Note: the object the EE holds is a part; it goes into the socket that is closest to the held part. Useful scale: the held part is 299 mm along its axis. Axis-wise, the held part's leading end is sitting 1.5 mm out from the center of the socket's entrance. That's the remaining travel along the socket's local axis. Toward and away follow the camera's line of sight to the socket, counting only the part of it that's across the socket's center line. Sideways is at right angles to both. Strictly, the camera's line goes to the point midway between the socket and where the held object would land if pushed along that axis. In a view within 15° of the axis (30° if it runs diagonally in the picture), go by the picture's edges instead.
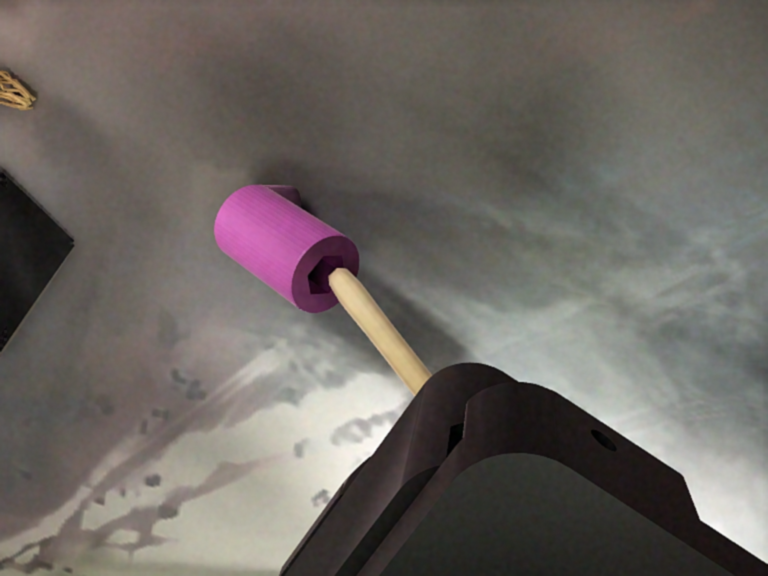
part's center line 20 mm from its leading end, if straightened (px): [386, 308]
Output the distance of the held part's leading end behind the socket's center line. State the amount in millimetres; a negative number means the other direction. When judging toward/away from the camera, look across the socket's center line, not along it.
+1
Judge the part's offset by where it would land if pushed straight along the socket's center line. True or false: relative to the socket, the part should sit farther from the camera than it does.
False
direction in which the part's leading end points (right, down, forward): [-0.48, -0.58, 0.65]
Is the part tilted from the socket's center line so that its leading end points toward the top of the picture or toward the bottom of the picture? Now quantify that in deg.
13° up
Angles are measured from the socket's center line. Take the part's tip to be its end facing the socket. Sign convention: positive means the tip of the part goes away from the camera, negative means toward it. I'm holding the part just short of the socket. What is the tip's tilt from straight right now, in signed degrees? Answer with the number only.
2
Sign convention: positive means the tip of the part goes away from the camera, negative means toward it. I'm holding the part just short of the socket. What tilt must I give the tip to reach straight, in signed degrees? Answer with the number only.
-2
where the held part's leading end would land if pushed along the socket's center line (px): [332, 271]
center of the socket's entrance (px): [326, 274]
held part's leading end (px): [335, 273]
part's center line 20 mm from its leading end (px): [373, 321]
